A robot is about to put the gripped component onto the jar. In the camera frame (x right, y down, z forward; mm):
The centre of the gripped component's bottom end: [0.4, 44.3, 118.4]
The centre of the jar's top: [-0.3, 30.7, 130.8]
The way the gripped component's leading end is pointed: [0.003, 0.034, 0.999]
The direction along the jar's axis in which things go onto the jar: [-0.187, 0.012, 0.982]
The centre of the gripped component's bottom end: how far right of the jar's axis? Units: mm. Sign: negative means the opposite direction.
-2

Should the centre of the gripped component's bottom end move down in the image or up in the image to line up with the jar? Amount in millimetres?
Up, 14 mm

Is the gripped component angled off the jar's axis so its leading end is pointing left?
No

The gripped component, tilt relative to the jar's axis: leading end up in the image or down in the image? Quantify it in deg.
Down, 1 deg
